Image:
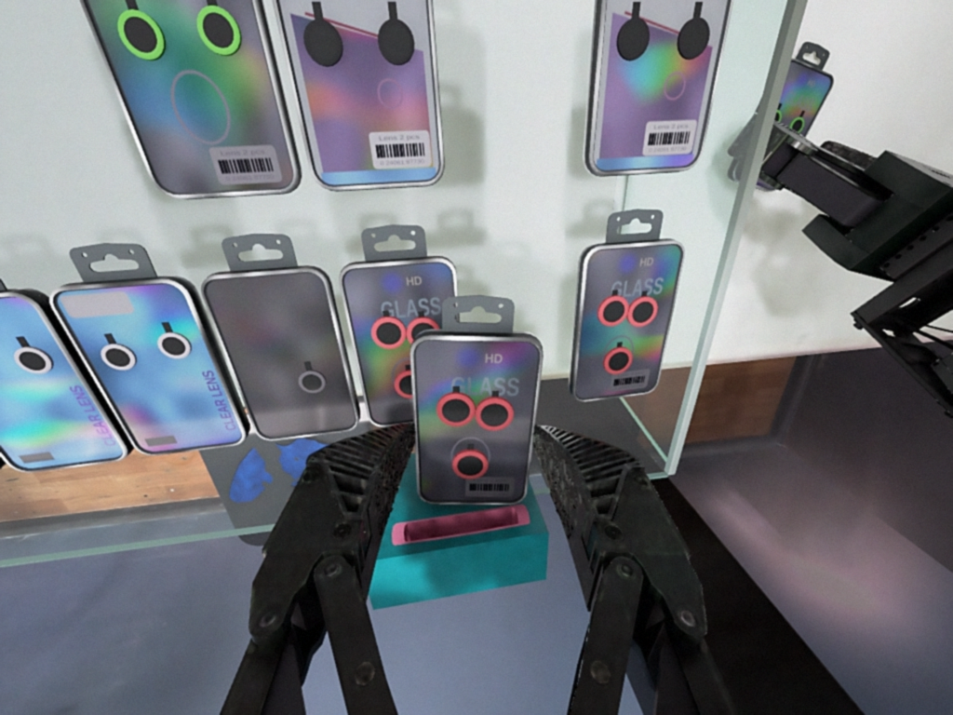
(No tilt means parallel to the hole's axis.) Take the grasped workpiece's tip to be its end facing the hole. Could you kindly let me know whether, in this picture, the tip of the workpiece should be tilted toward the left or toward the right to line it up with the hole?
The tip should be tilted toward the right.
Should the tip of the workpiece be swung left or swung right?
It should be swung right.
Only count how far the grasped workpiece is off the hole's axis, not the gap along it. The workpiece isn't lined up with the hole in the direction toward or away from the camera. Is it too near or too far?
Too far
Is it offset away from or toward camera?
Away
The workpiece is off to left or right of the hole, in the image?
Right
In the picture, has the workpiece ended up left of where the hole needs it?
No
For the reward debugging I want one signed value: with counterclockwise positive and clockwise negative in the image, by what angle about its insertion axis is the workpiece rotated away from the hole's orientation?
-7°
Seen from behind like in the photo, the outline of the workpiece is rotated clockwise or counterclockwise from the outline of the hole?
clockwise
